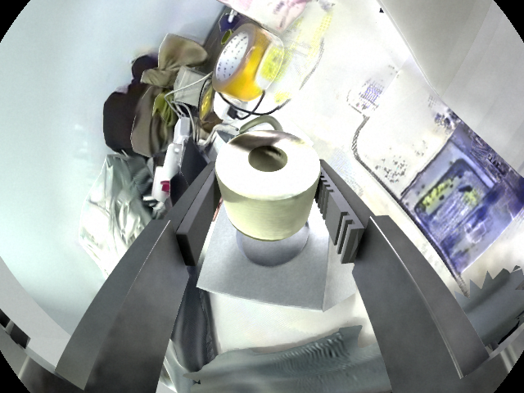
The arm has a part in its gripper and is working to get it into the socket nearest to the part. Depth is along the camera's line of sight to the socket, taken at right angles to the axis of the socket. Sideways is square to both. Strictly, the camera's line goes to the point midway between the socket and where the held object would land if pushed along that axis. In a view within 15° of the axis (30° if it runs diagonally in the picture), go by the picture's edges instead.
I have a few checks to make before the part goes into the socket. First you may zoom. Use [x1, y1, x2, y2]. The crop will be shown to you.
[210, 120, 370, 280]
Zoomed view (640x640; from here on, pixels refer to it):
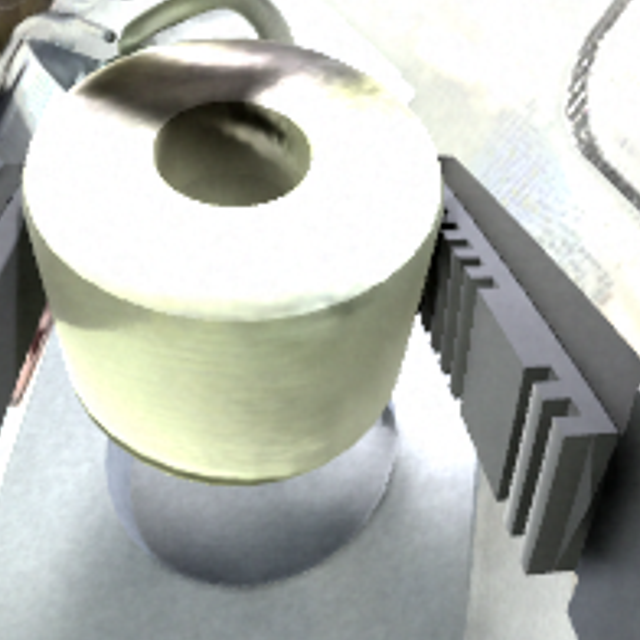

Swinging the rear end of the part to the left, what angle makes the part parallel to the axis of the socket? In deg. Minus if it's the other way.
15.2

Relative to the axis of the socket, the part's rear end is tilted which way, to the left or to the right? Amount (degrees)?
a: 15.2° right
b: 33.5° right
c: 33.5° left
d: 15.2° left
a
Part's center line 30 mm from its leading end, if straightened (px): [153, 172]
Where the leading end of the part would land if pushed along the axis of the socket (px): [280, 430]
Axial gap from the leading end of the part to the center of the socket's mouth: 26.8 mm
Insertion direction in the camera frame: [0.28, 0.56, 0.78]
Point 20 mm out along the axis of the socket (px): [207, 373]
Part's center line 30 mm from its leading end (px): [233, 150]
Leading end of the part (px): [234, 336]
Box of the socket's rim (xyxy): [106, 310, 396, 587]
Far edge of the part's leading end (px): [173, 223]
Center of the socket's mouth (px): [245, 438]
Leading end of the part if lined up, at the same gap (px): [192, 347]

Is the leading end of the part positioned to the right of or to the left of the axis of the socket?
Right
